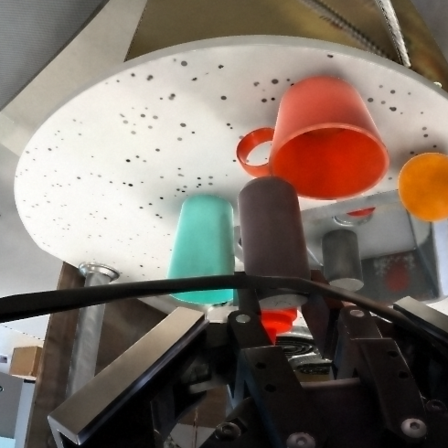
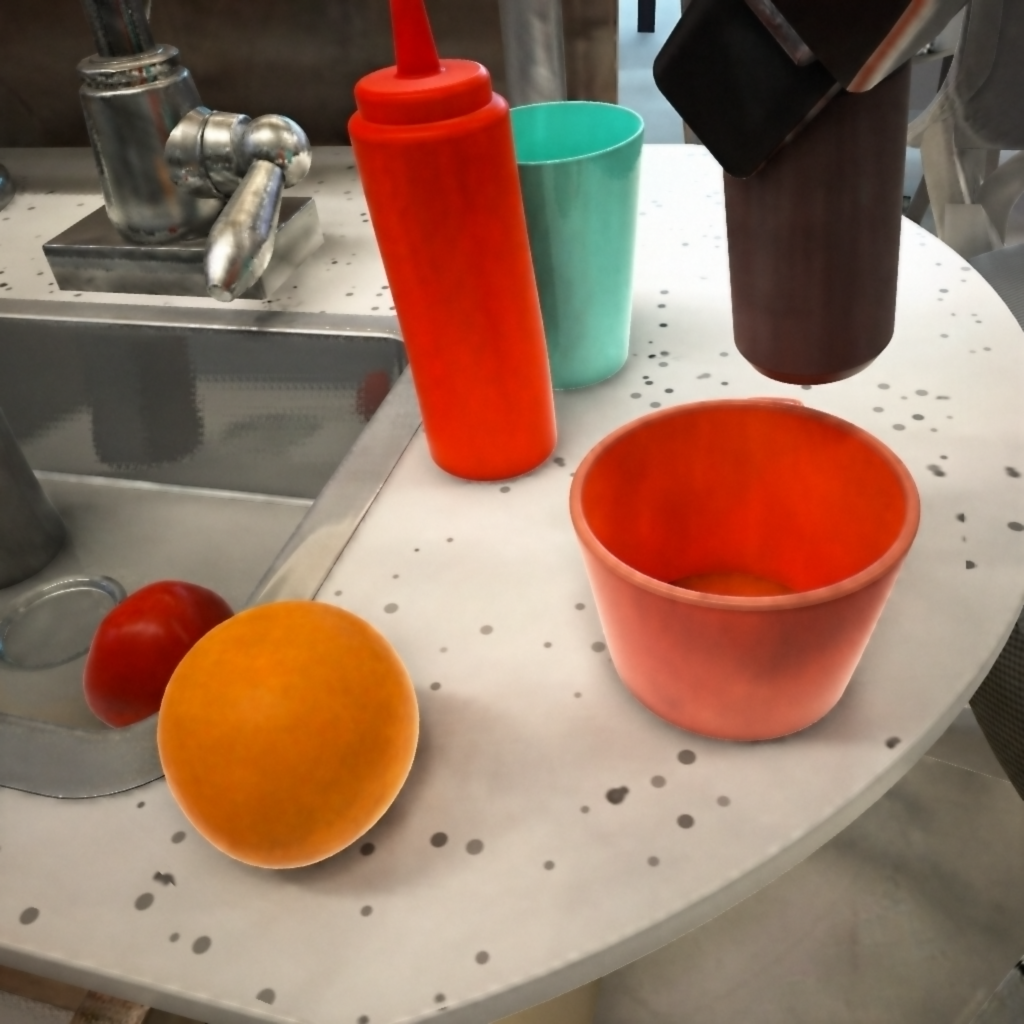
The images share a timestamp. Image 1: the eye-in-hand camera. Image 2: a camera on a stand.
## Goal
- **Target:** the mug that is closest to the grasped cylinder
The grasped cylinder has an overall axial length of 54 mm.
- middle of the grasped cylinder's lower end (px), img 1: (266, 189)
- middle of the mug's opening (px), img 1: (329, 166)
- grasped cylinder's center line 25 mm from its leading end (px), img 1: (273, 238)
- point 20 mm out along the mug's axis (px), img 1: (333, 201)
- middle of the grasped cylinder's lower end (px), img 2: (812, 348)
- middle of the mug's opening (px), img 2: (737, 489)
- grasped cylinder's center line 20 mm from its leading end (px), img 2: (812, 248)
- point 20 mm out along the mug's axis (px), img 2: (744, 389)
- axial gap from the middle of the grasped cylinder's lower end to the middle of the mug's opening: 12 mm
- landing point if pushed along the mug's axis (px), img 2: (805, 403)
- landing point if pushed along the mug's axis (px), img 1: (266, 169)
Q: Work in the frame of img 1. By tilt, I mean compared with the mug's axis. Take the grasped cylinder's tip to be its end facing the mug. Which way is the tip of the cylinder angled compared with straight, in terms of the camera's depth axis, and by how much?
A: Toward the camera, 4°
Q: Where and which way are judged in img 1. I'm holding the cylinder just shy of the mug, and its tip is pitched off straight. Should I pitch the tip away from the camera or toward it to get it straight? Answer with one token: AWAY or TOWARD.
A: AWAY
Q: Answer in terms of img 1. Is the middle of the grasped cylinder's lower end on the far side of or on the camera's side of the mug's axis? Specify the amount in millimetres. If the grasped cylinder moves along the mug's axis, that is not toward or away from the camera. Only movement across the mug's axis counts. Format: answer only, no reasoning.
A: 0 mm
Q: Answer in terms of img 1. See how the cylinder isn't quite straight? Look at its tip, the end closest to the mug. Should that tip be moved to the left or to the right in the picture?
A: Right
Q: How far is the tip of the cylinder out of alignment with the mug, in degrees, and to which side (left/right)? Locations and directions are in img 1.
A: 7 degrees, left
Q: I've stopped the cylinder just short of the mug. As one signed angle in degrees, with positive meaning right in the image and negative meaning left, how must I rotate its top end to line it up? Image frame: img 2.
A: 6°
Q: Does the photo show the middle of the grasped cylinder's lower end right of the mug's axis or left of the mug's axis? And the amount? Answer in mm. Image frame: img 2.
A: 10 mm right
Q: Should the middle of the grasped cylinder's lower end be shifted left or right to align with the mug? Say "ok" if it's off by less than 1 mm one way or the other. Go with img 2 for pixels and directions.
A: left
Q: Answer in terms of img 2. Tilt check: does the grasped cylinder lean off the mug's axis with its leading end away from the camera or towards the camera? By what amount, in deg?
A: 5° away
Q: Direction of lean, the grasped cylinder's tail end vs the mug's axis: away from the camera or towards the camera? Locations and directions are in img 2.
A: towards
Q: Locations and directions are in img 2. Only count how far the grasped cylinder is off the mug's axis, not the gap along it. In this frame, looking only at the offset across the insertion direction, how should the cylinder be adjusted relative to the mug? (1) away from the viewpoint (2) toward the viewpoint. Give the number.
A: 2
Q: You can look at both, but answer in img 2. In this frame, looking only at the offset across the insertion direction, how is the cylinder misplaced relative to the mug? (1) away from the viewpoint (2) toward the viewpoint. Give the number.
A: 1
